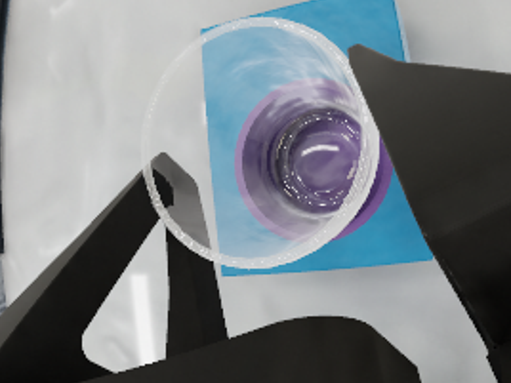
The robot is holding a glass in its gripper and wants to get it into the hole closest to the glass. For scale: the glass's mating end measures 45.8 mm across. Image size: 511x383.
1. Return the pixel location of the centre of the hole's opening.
(309, 159)

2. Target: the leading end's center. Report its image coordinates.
(322, 161)

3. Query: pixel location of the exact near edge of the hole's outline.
(381, 178)

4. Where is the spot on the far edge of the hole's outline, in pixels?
(244, 143)

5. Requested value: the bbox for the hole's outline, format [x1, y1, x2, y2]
[242, 86, 383, 234]

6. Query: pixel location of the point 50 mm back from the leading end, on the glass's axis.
(259, 142)

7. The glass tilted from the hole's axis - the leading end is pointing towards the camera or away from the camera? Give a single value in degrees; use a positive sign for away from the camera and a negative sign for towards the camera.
0

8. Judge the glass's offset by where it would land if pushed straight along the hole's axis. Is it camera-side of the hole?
Yes.

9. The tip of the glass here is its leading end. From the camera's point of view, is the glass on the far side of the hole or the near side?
The near side

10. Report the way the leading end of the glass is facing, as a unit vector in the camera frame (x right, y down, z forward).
[0.33, 0.08, 0.94]

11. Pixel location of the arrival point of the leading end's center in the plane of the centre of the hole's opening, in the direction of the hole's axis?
(324, 162)

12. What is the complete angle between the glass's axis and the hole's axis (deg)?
1°
